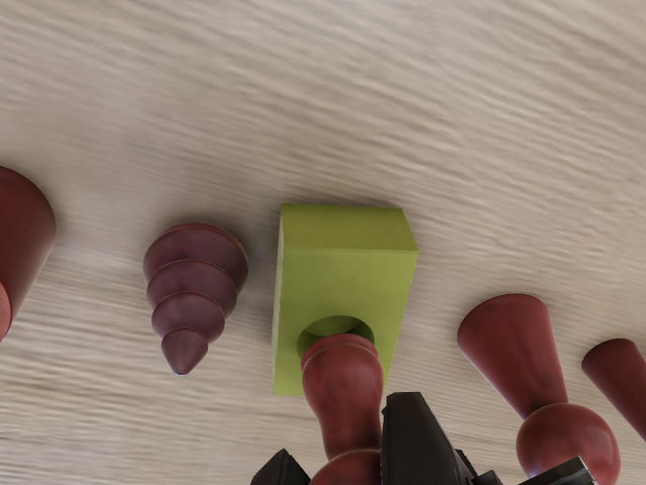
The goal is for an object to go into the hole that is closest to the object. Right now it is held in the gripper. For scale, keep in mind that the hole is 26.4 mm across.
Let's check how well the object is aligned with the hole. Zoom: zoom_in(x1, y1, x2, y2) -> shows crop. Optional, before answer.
zoom_in(200, 210, 470, 480)
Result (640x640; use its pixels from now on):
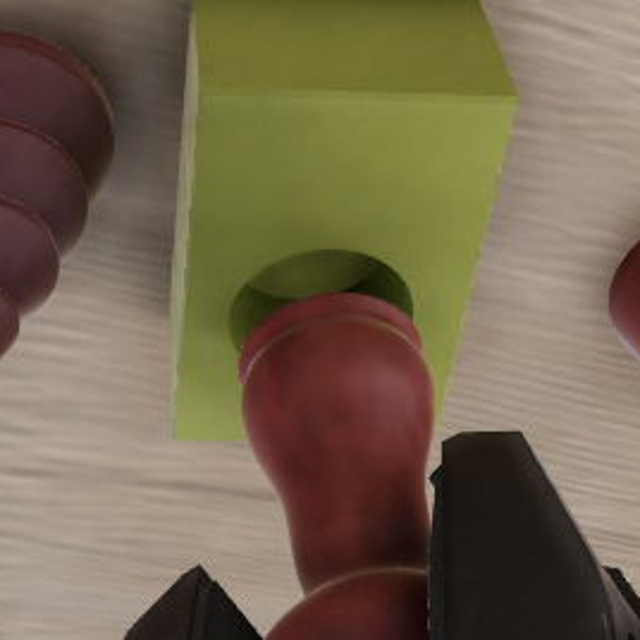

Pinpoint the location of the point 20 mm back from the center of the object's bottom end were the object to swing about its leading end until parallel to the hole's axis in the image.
x=349, y=482

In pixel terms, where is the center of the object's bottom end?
x=329, y=357

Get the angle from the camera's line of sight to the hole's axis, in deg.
45.8 degrees

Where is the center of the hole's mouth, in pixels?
x=321, y=319

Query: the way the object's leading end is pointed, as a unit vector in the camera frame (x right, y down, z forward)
[-0.10, -0.55, 0.83]

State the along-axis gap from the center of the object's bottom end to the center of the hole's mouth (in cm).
1.15 cm

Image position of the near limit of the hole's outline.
x=310, y=250

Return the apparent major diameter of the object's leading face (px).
185 px

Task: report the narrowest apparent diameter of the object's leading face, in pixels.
131 px

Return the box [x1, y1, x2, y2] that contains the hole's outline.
[228, 249, 413, 384]

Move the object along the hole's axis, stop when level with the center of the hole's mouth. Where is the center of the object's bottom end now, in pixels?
x=319, y=295

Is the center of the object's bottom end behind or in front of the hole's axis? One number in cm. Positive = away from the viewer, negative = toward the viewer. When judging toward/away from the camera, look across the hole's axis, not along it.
-0.46

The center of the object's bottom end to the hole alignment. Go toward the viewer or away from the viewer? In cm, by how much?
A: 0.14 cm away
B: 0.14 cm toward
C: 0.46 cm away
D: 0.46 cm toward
C
